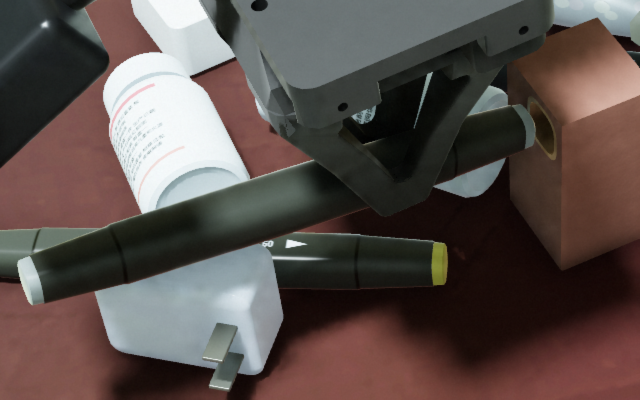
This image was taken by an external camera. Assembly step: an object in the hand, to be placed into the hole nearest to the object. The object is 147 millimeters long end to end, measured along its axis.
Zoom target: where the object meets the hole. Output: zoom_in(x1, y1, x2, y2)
zoom_in(440, 50, 560, 170)
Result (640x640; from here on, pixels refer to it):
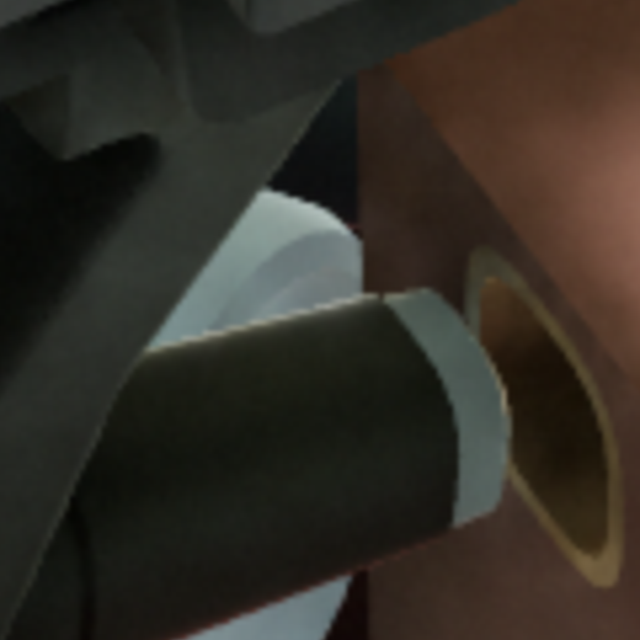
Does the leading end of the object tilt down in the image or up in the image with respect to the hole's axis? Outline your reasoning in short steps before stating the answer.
Leading end at [465, 397]
10 mm back along its center line: [294, 451]
If it were straight, that would be at [296, 465]
The difference has a component of 13.4 px up in the image
At about 19.09 px/mm, that's 13.4 / 19.09 = 0.7 mm
Its tail end leans asin(0.7 / 10) = 4° that way, so its leading end points down in the image
Answer: Down
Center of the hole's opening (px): [543, 417]
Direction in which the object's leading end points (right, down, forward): [0.92, -0.29, 0.26]
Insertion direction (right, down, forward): [0.91, -0.36, 0.21]
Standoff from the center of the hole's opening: 3.0 mm
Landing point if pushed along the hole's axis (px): [515, 378]
